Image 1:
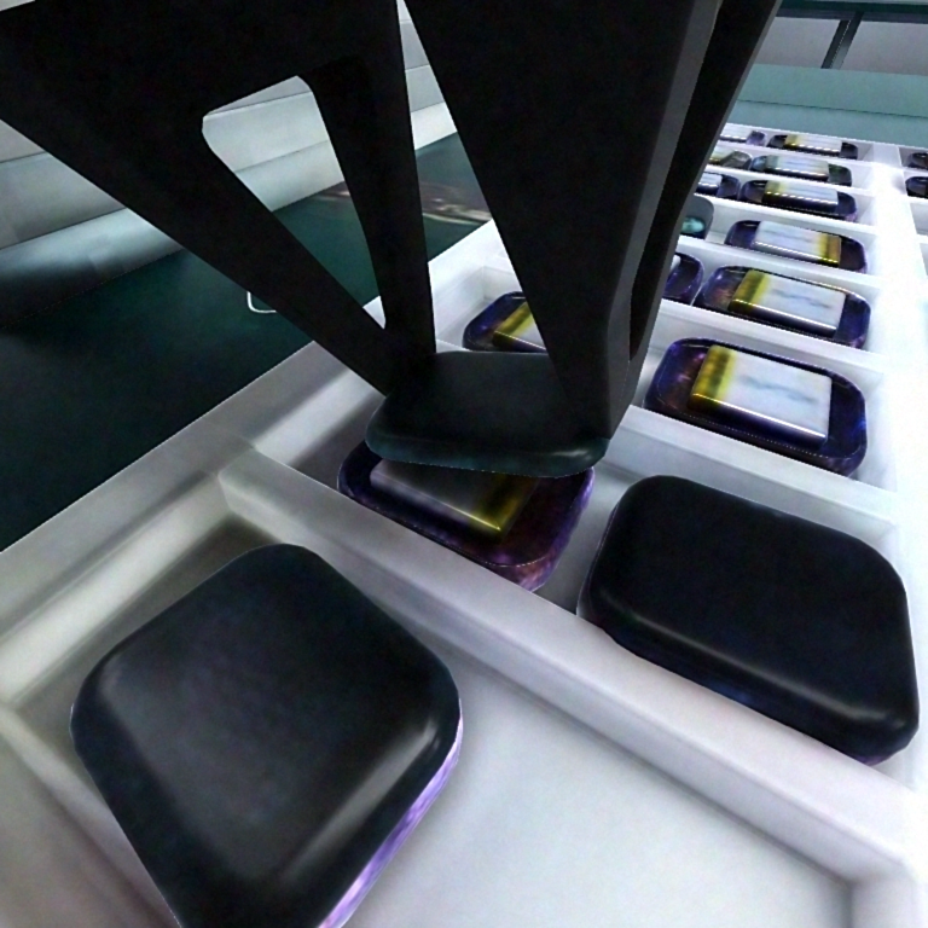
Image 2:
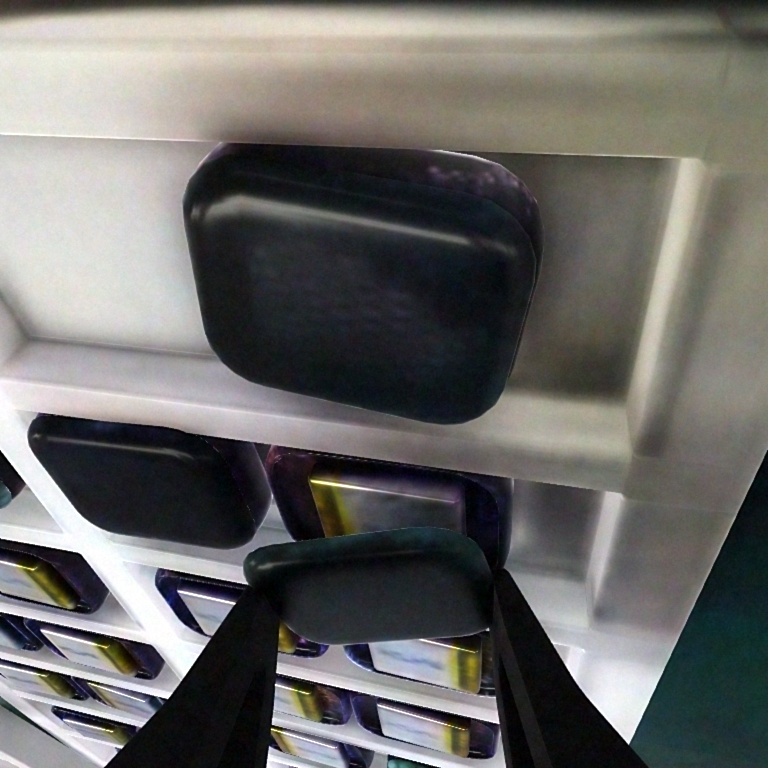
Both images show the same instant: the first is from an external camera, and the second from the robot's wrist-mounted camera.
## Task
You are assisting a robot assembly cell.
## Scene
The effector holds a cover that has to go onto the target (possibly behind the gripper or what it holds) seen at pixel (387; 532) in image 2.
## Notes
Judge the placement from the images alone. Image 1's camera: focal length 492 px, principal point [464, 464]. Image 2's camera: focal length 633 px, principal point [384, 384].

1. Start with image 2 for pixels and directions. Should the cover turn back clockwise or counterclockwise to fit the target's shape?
clockwise

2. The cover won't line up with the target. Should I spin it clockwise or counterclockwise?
Spin it 12° clockwise.

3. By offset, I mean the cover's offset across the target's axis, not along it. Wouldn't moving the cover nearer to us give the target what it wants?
Yes

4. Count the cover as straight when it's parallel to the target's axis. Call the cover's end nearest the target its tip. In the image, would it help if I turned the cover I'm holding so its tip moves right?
Yes

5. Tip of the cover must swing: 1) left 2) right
2

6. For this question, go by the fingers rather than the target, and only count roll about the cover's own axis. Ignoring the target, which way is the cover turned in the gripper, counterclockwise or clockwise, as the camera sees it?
It's turned counterclockwise in the gripper.

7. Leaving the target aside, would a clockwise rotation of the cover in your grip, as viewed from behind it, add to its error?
No
